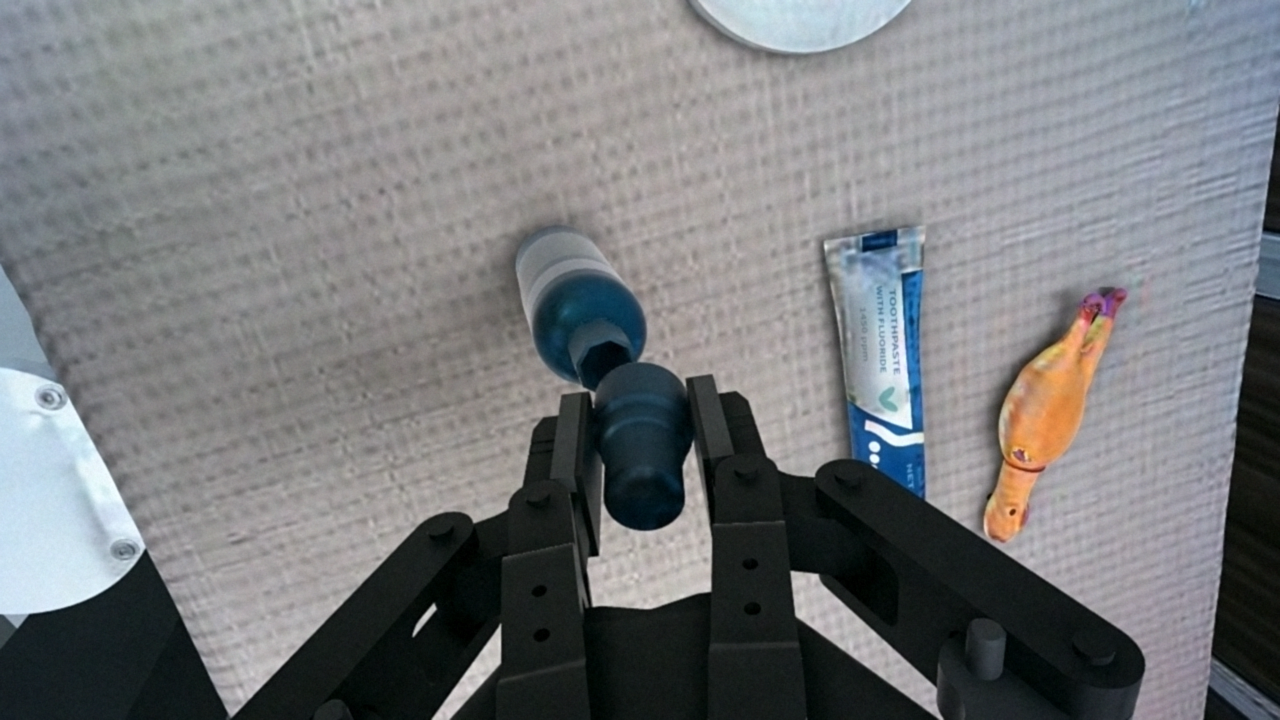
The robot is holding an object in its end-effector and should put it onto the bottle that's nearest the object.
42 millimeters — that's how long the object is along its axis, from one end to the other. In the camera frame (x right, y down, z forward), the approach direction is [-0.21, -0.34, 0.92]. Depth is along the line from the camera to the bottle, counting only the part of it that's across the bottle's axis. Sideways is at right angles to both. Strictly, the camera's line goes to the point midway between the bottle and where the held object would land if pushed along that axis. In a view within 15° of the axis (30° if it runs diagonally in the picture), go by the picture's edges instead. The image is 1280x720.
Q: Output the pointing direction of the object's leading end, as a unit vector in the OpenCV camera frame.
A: [-0.04, -0.46, 0.89]

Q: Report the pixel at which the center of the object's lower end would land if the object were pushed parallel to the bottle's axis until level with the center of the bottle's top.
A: (620, 363)

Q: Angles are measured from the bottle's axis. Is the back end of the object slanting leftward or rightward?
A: It slants leftward.

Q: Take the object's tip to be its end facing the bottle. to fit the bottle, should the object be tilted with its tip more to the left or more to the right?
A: left

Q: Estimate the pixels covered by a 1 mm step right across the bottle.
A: 3.4

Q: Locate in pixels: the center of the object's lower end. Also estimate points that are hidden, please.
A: (641, 401)

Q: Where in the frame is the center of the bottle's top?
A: (607, 366)

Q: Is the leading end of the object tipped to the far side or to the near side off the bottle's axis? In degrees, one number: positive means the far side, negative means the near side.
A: -3

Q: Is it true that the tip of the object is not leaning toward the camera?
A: No

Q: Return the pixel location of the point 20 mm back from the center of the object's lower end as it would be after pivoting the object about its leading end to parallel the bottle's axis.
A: (660, 434)
